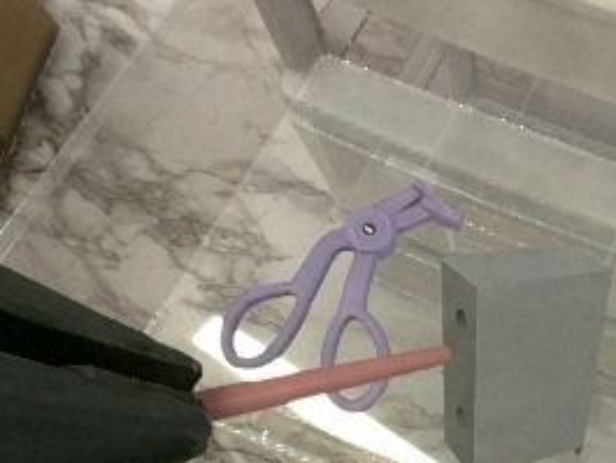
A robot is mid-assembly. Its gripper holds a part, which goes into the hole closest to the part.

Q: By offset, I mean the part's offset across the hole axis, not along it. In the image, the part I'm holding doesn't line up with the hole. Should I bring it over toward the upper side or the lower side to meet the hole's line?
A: upper
